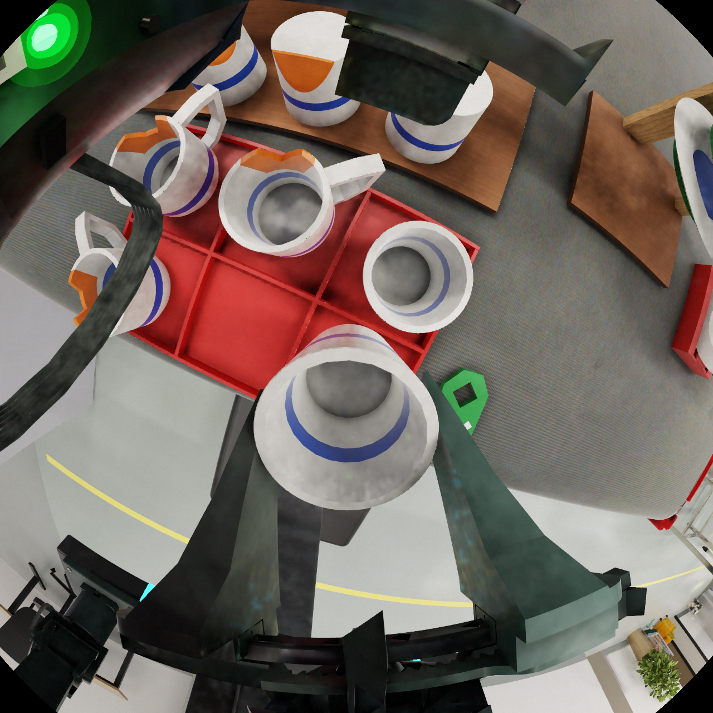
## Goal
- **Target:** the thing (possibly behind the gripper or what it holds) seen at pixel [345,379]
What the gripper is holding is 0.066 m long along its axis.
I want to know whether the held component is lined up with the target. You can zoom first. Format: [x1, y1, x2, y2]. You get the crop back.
[140, 170, 500, 530]
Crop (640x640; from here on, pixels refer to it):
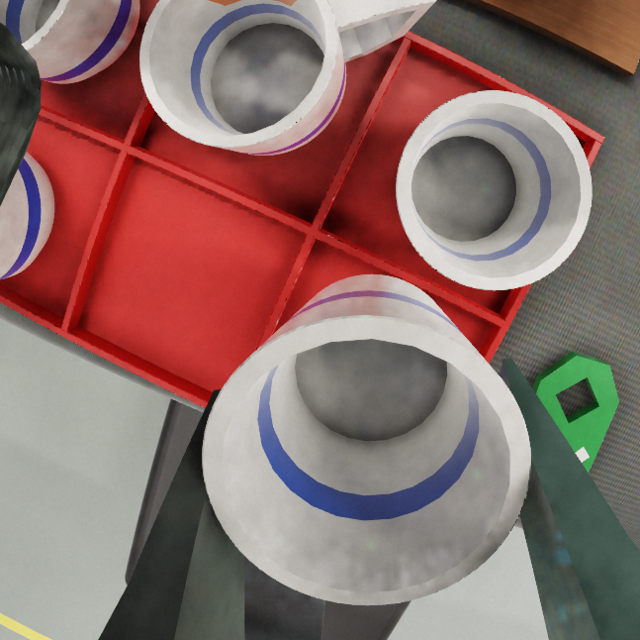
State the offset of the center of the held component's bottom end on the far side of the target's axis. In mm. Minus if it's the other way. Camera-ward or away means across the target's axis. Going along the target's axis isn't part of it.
-24.0
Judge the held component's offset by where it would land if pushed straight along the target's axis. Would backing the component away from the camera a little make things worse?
No
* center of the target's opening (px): [365, 373]
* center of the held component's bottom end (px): [371, 357]
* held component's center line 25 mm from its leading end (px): [370, 390]
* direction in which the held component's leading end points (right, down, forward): [-0.01, -0.25, 0.97]
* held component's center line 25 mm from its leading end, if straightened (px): [371, 390]
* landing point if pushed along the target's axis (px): [372, 310]
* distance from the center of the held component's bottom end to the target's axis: 24.1 mm
